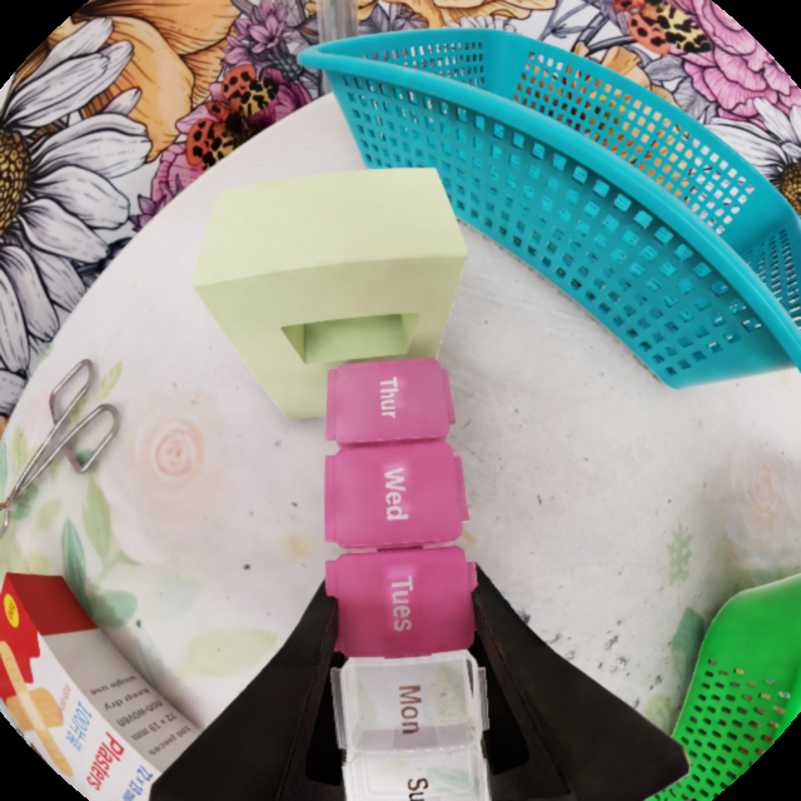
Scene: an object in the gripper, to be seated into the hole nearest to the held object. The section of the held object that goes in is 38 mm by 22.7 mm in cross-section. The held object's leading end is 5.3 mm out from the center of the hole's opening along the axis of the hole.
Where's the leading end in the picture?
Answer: (389, 378)
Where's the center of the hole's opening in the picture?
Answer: (352, 340)
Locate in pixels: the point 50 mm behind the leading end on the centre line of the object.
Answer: (399, 526)
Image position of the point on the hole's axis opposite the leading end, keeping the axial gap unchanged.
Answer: (354, 355)
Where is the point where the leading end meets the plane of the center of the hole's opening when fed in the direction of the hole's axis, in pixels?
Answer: (387, 365)
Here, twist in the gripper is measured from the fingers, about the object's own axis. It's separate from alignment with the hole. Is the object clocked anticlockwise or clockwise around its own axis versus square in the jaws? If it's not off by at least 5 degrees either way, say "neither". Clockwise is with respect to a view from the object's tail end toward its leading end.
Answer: neither
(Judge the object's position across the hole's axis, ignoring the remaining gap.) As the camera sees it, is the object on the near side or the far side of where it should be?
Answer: the far side
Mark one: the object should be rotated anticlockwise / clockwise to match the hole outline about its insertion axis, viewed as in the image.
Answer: clockwise
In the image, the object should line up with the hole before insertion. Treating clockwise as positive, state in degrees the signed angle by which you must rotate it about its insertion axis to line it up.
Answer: +3°
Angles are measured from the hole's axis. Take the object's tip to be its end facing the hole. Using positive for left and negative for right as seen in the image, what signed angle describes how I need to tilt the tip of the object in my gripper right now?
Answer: 4°
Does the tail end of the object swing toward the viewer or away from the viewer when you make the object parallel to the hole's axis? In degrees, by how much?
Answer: Away, 9 degrees
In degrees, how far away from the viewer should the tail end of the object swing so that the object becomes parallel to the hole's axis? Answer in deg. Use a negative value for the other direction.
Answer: +9
